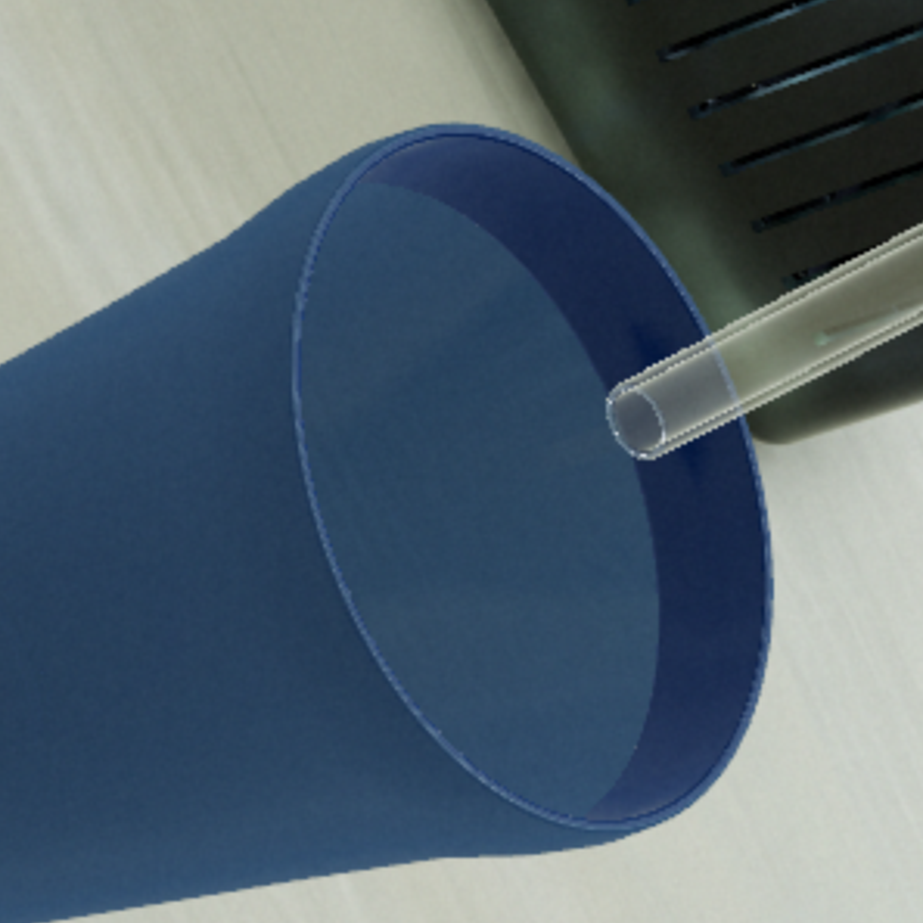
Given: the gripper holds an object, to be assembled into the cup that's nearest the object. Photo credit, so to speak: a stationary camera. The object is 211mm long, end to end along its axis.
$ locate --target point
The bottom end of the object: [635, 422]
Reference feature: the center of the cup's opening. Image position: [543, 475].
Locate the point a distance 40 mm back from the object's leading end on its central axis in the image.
[883, 293]
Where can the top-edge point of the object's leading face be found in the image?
[618, 383]
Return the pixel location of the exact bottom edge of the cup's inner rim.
[661, 809]
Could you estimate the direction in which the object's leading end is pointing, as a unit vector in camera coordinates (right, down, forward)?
[-0.68, 0.29, 0.68]
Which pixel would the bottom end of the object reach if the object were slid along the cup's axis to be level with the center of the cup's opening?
[523, 462]
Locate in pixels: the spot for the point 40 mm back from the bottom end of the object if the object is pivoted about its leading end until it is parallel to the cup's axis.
[914, 323]
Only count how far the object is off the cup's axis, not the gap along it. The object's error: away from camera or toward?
Toward the camera.
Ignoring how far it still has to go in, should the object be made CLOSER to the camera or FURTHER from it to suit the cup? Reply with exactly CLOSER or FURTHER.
FURTHER
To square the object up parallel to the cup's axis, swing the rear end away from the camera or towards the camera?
Away
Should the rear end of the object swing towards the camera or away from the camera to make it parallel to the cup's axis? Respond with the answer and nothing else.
Away
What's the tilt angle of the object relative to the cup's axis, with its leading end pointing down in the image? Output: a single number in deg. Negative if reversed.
+6
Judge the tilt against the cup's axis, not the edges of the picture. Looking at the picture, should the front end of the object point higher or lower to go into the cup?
higher
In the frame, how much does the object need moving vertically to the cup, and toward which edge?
2.3 mm, toward the bottom edge
